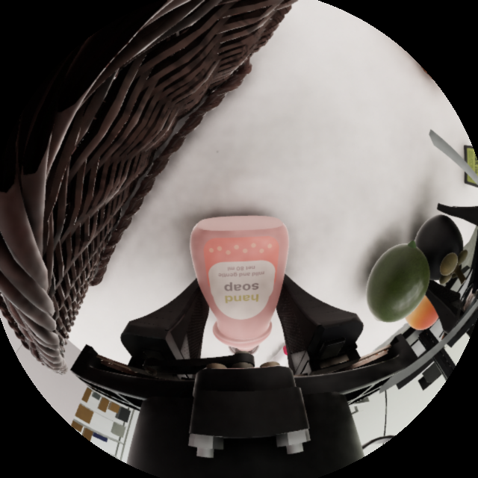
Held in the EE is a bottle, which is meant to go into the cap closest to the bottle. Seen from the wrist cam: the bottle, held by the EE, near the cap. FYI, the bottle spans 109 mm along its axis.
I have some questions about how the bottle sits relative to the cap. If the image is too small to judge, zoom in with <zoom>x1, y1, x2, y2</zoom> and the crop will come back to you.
<zoom>200, 280, 300, 380</zoom>
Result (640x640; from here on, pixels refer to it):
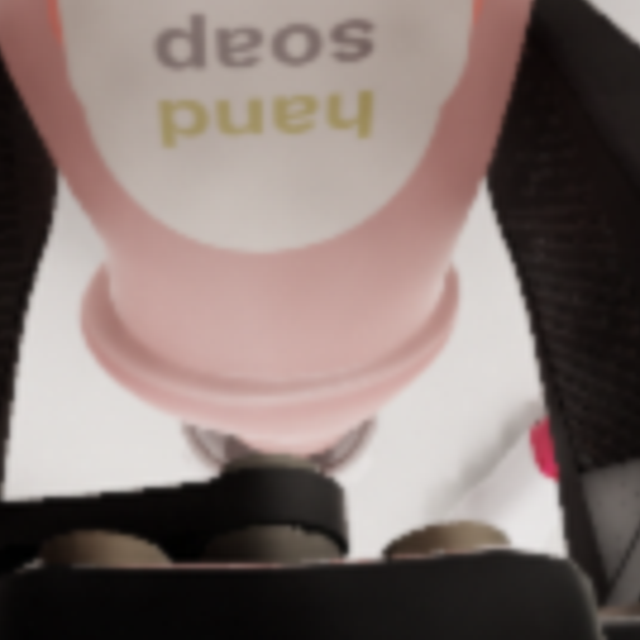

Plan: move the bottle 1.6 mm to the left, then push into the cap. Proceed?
Yes. It's already straight, so go ahead.
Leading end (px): (290, 400)
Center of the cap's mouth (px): (278, 406)
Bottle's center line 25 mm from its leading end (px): (291, 294)
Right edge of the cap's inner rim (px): (365, 404)
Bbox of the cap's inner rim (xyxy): [193, 341, 363, 475]
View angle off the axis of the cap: 34°
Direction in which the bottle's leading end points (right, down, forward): [0.02, 0.92, 0.38]
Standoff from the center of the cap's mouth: 3.4 mm
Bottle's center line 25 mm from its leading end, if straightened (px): (291, 292)
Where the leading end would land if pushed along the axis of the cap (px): (290, 413)
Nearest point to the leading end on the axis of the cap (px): (278, 393)
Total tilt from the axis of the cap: 1°
